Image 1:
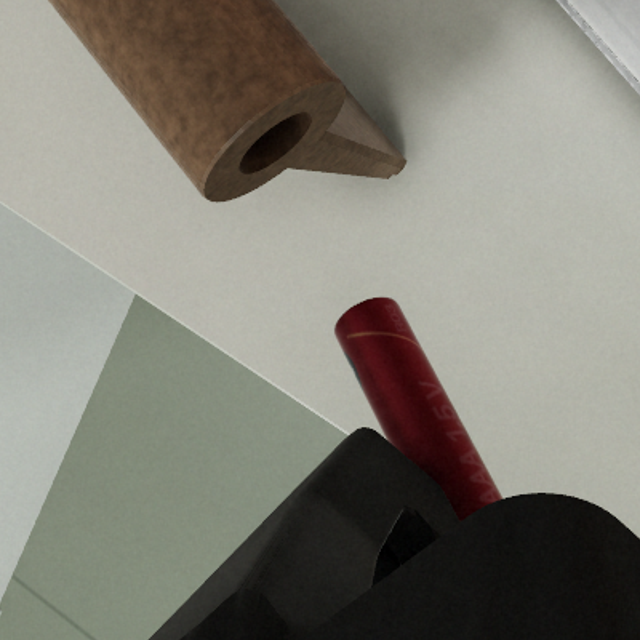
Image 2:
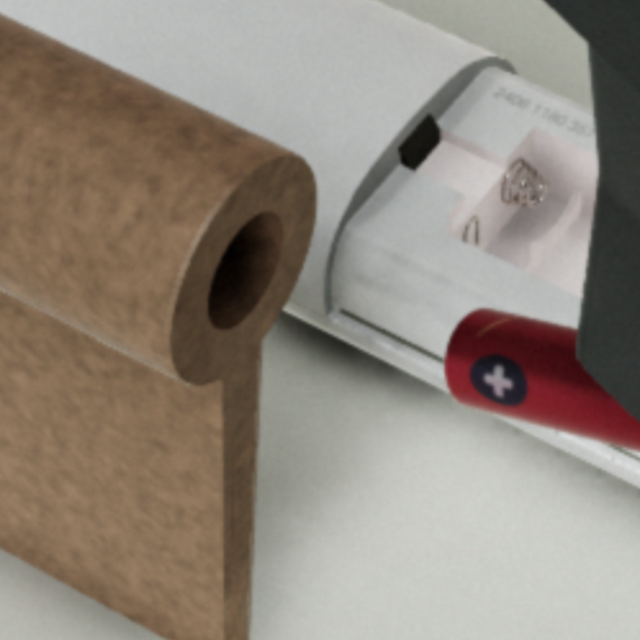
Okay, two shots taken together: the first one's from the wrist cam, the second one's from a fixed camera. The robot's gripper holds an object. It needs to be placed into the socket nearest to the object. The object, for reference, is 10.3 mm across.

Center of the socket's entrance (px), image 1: (275, 143)
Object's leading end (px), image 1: (361, 310)
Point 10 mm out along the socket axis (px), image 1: (316, 193)
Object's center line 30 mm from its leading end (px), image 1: (455, 490)
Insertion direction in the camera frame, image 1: [-0.62, -0.77, 0.18]
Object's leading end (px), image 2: (465, 354)
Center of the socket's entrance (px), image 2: (246, 271)
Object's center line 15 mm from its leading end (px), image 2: (583, 383)
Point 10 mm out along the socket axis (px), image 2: (324, 309)
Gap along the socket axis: 29.4 mm
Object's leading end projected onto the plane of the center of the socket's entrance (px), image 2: (225, 237)
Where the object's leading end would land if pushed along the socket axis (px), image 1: (238, 156)
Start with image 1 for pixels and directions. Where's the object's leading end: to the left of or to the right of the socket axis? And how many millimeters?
Left, 5.5 mm
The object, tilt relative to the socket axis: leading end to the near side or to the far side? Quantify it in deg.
Far side, 18°
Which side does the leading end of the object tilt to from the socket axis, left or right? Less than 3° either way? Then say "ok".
Right
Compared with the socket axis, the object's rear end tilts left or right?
Left
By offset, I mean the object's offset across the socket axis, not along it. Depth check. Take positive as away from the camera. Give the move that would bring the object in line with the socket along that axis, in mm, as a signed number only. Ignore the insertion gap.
+6.4
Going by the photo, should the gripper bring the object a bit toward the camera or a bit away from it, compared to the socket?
A bit away from the camera, 6.4 mm.
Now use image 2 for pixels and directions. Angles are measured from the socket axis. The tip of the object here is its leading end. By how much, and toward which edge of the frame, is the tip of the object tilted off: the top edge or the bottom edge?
9° toward the bottom edge
